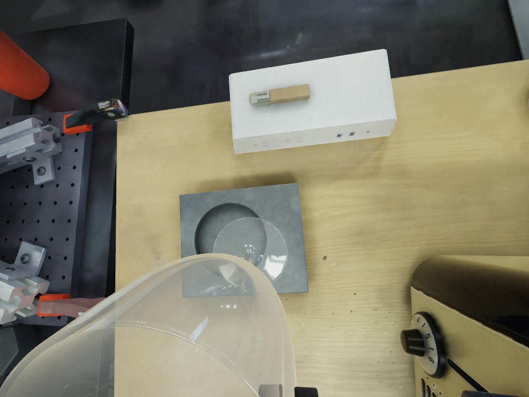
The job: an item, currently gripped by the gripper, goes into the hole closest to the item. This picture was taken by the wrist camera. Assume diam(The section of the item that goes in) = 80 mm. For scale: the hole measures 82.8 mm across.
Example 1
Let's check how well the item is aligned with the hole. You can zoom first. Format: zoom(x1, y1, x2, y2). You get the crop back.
zoom(30, 107, 320, 397)
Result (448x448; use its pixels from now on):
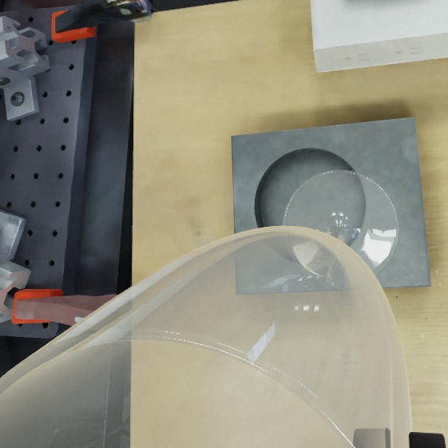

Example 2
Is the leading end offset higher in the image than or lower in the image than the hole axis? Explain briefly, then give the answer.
Leading end at (340, 227), hole at (308, 205)
Gap along the axis ≈ 6.5 mm
Pushed straight in, it lands at (342, 226)
Its miss has a component of 21.1 px down in the image
Scale that way ≈ 1.42 px/mm
Offset = 21.1 / 1.42 = 14.9 mm
Final answer: lower

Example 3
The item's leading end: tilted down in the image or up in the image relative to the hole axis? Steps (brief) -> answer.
Leading end at (340, 227)
50 mm back along its center line: (328, 250)
If it were straight, that would be at (322, 236)
The difference has a component of 14.3 px down in the image
At about 1.83 px/mm, that's 14.3 / 1.83 = 7.8 mm
Its rear end leans asin(7.8 / 50) = 9° that way, so its leading end points up in the image
Final answer: up

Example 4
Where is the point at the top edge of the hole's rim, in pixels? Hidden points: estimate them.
(309, 147)

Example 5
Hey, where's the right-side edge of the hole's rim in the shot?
(365, 205)

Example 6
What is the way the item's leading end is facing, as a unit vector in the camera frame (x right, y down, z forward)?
[0.08, -0.04, 1.00]

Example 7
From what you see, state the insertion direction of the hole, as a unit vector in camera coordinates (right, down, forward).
[0.14, 0.12, 0.98]

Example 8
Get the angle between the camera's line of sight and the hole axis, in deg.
16

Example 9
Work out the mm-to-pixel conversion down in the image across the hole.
1.4
